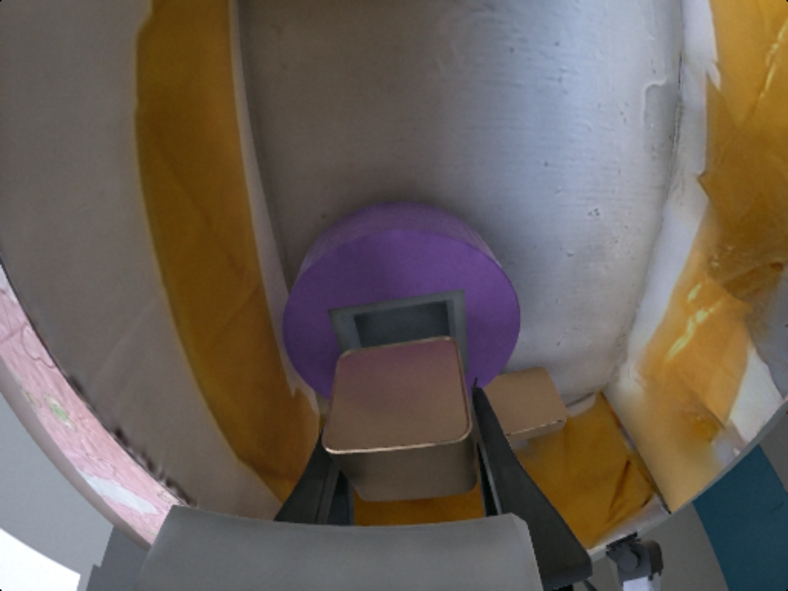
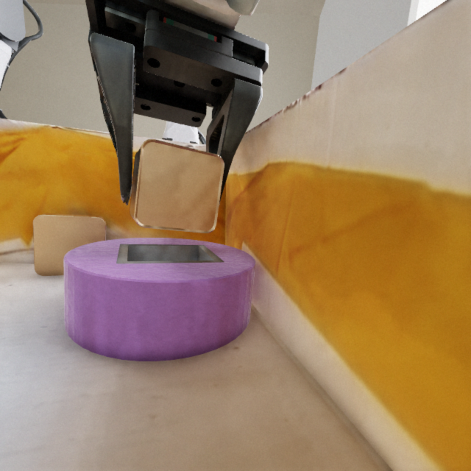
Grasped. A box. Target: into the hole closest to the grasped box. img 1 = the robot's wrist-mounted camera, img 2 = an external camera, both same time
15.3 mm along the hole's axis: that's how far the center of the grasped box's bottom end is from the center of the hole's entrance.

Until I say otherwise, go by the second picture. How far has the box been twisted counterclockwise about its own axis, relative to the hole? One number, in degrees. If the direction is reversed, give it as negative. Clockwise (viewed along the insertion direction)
3

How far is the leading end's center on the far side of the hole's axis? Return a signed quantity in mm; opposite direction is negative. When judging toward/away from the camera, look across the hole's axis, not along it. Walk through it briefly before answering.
The second picture: leading end at (170,227), hole at (168,252)
The first picture: leading end at (406,376), hole at (403,345)
Let g be the gap along the axis, d the offset away from the second picture's camera, and s the offset to the right in the second picture
s ≈ -0.1 mm
In the second picture it looks 15.9 mm out along the axis: 0.97 g + 0.22 d = 15.9
In the first picture it looks 13.1 mm out along the axis: 0.66 g + 0.75 d - 0.05 s = 13.1
Solving: g = 15.5 mm, d = 3.8 mm
Answer: 3.8

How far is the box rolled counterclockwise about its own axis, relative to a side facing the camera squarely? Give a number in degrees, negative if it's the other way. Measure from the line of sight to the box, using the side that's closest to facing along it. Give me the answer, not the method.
12

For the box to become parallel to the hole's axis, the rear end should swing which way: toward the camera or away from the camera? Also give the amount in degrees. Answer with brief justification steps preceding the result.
If it were straight, the box would be seen about 83° from end-on
It's seen about 84° from end-on
Its rear end leans 84 - 83 = 1° away from the camera, so its leading end points toward the camera
Answer: toward, 1 degree

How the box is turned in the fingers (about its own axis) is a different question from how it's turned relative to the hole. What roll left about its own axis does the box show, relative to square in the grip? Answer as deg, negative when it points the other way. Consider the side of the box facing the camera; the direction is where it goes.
-4
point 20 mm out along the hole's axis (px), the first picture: (406,378)
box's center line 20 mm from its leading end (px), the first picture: (406,415)
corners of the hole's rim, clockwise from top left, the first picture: (339,316), (454,298), (458,369), (361,383)
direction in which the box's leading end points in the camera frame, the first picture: [0.02, -0.56, 0.83]
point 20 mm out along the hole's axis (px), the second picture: (170,220)
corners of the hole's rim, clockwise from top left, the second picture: (128,245), (198,246), (215,260), (126,261)
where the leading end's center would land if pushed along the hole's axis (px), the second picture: (168,251)
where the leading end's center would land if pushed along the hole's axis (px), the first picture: (403,352)

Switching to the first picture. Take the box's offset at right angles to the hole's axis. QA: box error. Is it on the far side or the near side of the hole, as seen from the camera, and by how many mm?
Far side, 4.0 mm

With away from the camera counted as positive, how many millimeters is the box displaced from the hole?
4.0 mm
